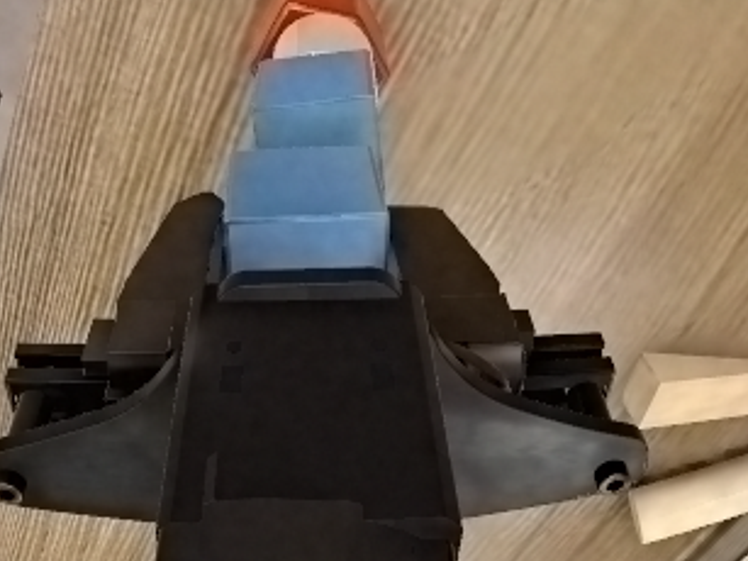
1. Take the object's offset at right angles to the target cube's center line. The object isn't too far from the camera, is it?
Yes, it is.
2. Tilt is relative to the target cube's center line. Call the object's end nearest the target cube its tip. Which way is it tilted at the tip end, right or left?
left
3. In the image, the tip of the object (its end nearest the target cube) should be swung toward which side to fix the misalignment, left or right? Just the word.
right
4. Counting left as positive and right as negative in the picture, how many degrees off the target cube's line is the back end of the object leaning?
-3°
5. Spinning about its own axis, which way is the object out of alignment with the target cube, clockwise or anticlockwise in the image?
It's out clockwise.
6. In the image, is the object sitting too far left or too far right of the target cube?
Left
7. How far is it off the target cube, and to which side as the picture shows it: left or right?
3.6 mm to the left
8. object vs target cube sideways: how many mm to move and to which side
3.6 mm, right
